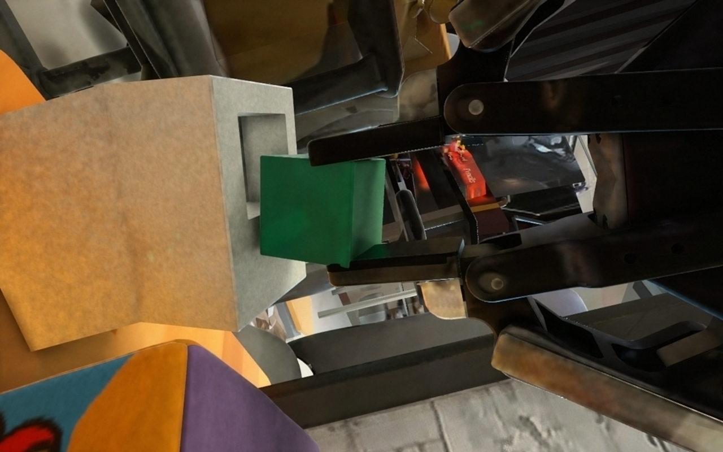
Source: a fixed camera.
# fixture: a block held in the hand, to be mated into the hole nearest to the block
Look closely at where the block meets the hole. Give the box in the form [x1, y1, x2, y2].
[110, 80, 430, 400]
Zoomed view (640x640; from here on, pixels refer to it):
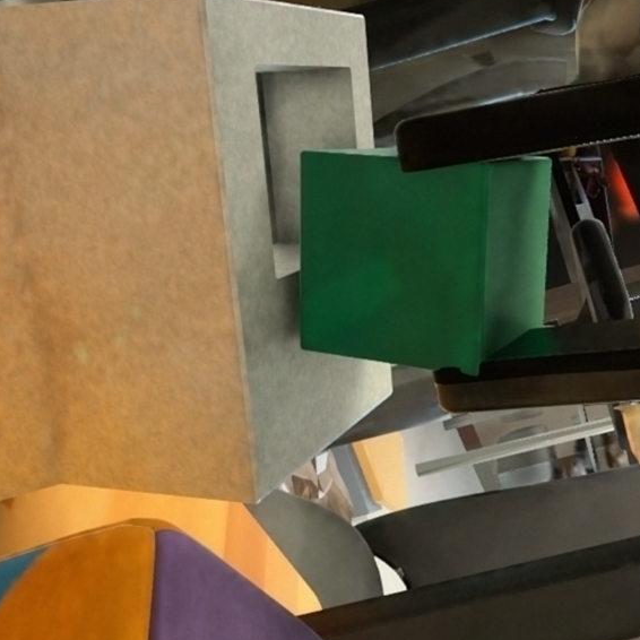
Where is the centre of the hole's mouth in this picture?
[316, 165]
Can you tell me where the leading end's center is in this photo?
[348, 241]
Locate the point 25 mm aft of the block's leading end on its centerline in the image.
[492, 255]
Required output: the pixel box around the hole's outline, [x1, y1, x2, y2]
[254, 63, 364, 279]
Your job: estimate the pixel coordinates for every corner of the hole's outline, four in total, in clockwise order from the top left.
[254, 63], [350, 66], [364, 244], [276, 279]
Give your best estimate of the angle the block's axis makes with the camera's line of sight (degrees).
60.3°
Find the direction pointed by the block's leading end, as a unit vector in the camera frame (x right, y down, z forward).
[-0.94, -0.10, 0.33]
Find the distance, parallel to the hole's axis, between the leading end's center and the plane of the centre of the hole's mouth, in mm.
4.7 mm
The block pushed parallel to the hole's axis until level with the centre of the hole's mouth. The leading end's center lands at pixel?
[322, 241]
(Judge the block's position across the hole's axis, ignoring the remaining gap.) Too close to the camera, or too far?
Too far.
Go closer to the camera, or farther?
Closer.
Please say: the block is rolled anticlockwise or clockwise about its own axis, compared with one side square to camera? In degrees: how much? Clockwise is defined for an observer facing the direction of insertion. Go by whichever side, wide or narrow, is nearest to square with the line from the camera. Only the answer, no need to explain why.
Anticlockwise, 9.0°
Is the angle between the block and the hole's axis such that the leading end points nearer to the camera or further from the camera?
Further
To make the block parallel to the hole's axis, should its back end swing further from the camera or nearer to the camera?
Further
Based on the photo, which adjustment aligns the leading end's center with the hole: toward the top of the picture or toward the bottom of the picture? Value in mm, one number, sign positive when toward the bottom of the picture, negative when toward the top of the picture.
-12.3
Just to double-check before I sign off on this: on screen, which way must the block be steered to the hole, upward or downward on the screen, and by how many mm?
Upward, 12.3 mm
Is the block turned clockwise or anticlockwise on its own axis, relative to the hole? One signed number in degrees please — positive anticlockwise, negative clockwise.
-3.4
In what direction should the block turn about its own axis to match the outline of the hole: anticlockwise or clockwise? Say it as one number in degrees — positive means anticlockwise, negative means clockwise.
3.4
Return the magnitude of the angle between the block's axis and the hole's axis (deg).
5.4°
